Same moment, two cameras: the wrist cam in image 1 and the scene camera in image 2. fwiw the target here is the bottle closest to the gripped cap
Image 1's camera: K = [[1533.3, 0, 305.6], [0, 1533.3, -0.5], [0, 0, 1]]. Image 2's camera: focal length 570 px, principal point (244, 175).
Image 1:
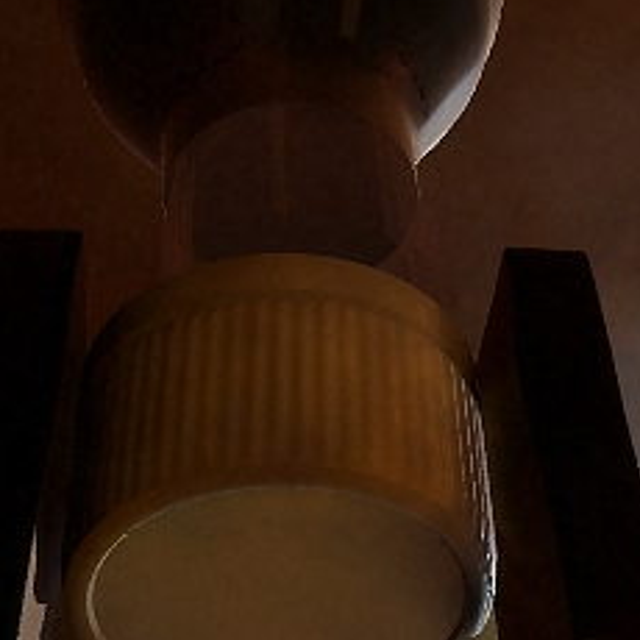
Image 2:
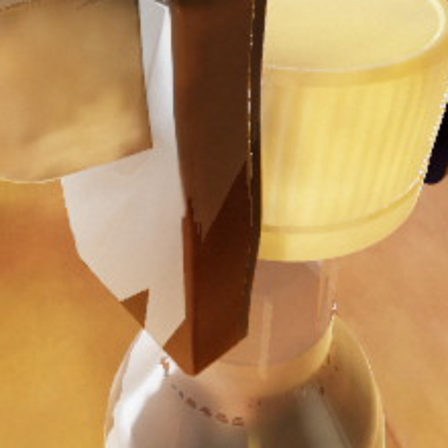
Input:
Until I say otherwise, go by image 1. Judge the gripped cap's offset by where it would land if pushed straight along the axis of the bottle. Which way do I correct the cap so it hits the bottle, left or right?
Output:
right
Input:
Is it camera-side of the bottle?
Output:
Yes.
